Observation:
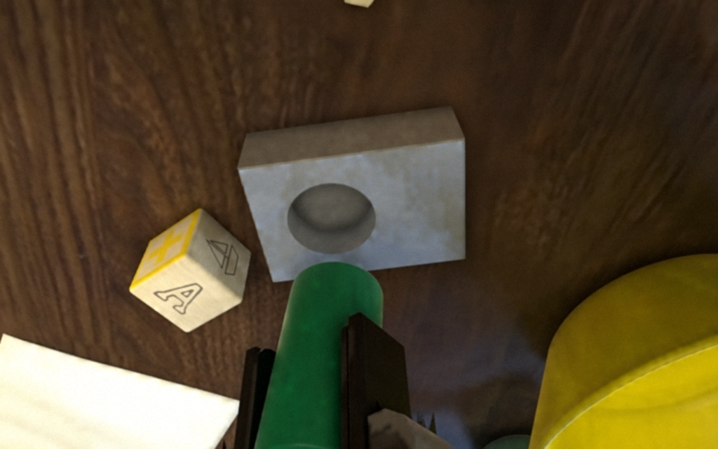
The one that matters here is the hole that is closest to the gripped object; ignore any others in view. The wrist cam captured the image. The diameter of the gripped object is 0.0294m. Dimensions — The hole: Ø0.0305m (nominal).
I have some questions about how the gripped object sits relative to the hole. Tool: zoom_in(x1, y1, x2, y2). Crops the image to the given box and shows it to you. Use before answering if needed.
zoom_in(80, 19, 510, 449)
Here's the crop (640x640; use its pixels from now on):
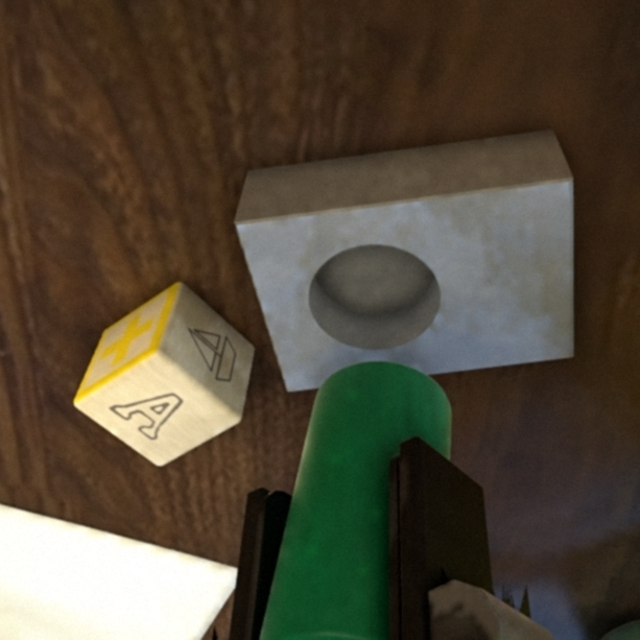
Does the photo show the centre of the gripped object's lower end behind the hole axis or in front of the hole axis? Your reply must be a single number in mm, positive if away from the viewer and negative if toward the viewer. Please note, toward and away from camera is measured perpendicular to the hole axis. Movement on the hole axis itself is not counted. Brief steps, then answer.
Leading end at (383, 409), hole at (374, 299)
Gap along the axis ≈ 24.9 mm
Pushed straight in, it lands at (382, 335)
Its miss has a component of 35.1 px away from the viewer
Scale that way ≈ 3.32 px/mm
Offset = 35.1 / 3.32 = 10.6 mm
Final answer: +10.6
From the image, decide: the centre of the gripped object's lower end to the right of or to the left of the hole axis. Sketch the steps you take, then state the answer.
Leading end at (383, 409), hole at (374, 299)
Gap along the axis ≈ 24.9 mm
Pushed straight in, it lands at (382, 335)
Its miss has a component of 7.4 px to the right
Scale that way ≈ 4.24 px/mm
Offset = 7.4 / 4.24 = 1.7 mm
Final answer: Right
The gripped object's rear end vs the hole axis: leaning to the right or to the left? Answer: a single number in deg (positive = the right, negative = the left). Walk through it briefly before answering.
Leading end at (383, 409)
50 mm back along its center line: (354, 629)
If it were straight, that would be at (385, 627)
The difference has a component of 31.9 px to the left
At about 6.12 px/mm, that's 31.9 / 6.12 = 5.2 mm
Its rear end leans asin(5.2 / 50) = 6° that way, so its leading end points to the right
Final answer: -6
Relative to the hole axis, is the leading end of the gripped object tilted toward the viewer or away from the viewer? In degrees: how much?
Toward, 1°
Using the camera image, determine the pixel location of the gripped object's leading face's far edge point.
(383, 454)
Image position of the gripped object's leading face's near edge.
(383, 358)
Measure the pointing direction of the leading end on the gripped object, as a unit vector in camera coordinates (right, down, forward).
[0.06, -0.62, 0.78]
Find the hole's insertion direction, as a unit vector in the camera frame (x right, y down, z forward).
[-0.04, -0.61, 0.79]
